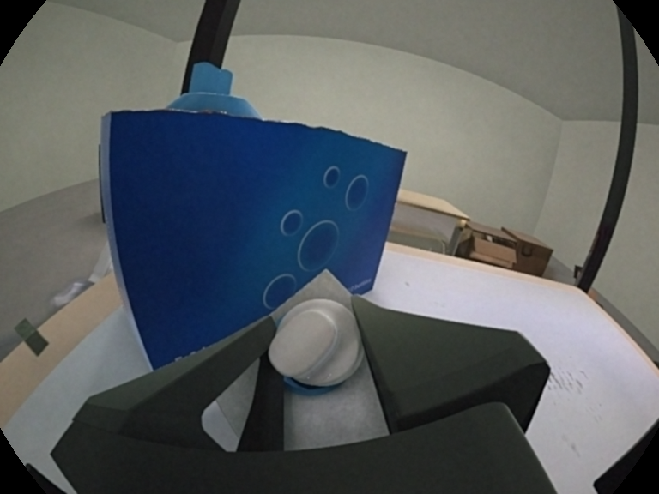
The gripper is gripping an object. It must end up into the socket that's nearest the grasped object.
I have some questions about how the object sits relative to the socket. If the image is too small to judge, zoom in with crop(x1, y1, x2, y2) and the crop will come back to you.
crop(230, 210, 430, 410)
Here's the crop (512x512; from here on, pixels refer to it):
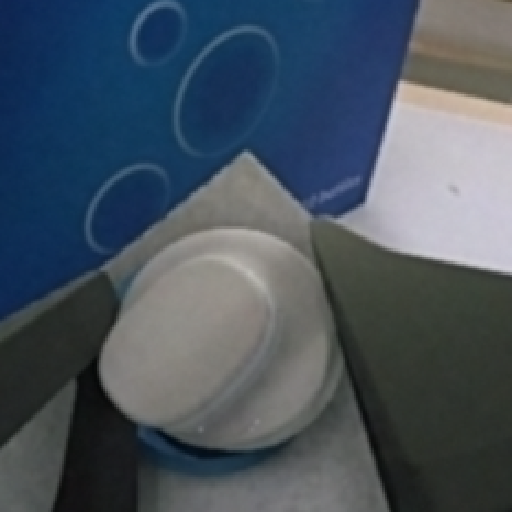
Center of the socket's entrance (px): (204, 354)
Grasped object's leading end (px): (240, 349)
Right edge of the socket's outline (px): (311, 350)
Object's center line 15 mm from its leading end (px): (218, 331)
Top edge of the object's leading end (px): (241, 253)
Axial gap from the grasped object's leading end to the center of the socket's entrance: 1.2 mm
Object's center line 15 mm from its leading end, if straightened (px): (218, 328)
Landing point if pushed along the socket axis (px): (242, 350)
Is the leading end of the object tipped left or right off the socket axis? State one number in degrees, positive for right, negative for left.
0
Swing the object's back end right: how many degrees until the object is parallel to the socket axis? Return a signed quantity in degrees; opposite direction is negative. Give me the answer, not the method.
0
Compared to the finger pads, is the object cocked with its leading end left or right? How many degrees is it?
0 degrees
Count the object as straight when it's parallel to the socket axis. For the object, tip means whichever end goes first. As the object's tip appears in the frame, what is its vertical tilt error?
Tip tilted up
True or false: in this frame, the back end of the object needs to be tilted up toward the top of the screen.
True
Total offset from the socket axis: 6.6 mm
